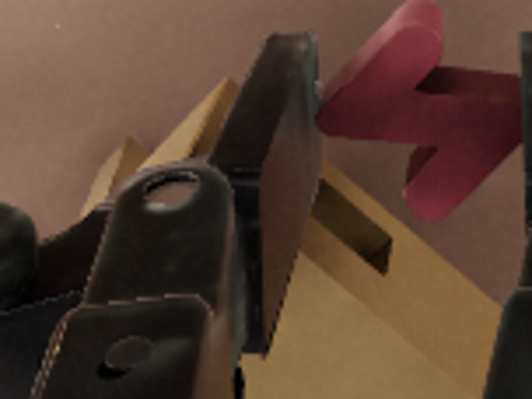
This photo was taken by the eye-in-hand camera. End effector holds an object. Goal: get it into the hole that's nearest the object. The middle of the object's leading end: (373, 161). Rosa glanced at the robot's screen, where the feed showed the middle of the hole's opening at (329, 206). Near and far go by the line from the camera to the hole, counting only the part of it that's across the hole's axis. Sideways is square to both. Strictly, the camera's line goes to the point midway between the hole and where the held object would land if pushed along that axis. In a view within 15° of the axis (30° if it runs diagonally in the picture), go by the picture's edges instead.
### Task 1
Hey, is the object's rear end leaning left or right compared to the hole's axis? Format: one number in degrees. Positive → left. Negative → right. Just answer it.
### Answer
+0.7
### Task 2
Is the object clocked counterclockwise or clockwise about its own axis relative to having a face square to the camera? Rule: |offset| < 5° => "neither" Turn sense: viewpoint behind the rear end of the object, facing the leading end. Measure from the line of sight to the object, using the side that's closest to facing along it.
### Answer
counterclockwise
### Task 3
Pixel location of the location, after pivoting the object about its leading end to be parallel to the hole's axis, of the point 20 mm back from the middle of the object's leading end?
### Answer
(466, 67)
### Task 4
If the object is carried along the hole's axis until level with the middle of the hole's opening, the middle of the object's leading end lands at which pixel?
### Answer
(302, 232)
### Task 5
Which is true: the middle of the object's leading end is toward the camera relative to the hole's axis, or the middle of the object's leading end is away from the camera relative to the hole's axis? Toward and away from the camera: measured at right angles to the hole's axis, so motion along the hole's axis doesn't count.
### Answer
toward
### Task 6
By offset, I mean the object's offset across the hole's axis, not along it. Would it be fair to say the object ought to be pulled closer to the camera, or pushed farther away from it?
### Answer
pushed
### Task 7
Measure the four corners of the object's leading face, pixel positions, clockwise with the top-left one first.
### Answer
(318, 97), (433, 192), (430, 229), (308, 128)
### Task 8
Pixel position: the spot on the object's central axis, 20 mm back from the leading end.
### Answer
(466, 65)
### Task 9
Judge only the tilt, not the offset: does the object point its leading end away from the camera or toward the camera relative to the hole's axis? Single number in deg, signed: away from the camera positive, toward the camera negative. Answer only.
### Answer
-0.9
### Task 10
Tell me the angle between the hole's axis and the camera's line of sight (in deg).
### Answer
58.6°
